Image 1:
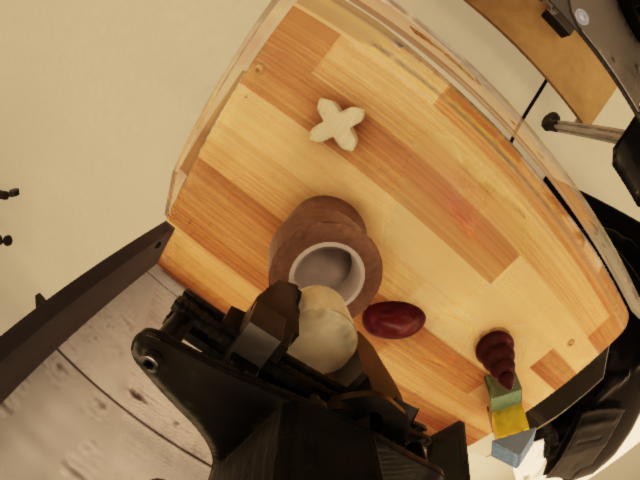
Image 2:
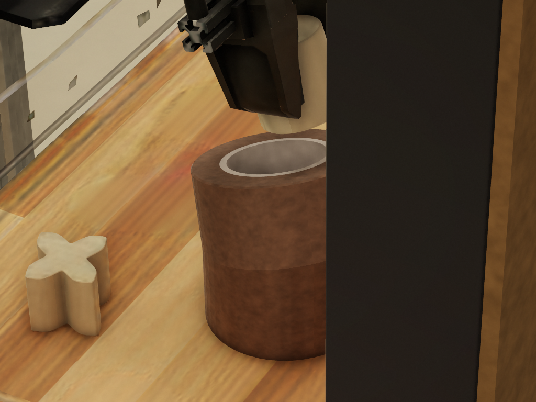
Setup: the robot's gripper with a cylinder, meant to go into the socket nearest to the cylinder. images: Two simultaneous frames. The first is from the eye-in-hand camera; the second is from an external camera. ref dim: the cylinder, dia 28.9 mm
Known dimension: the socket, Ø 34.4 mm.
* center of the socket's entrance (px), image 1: (327, 278)
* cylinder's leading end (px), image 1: (316, 314)
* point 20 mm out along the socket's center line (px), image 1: (336, 297)
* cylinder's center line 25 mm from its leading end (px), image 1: (319, 337)
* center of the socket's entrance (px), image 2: (277, 156)
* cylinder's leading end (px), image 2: (303, 114)
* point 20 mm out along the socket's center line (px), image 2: (269, 100)
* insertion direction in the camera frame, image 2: [0.13, 0.94, 0.33]
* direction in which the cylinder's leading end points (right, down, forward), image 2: [0.28, 0.86, 0.42]
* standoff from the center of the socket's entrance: 16.0 mm
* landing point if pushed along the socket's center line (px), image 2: (309, 159)
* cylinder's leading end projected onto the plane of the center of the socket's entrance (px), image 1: (311, 297)
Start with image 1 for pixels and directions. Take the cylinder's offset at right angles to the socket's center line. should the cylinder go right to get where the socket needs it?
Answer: yes
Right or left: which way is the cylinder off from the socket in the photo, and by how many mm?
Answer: Left, 11.0 mm
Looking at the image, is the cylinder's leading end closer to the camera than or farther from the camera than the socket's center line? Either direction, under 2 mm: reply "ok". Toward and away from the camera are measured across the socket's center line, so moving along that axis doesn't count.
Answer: farther
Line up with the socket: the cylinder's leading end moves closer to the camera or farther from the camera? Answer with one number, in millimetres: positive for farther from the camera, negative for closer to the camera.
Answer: -7.0
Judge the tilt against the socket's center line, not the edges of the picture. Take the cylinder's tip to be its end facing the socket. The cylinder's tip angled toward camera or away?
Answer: away
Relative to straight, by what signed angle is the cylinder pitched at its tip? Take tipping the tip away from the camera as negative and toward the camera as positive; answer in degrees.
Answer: -11°
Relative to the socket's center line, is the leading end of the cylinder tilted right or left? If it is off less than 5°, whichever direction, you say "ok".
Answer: ok
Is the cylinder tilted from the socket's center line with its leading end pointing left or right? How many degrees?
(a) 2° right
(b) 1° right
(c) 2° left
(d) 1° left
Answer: a
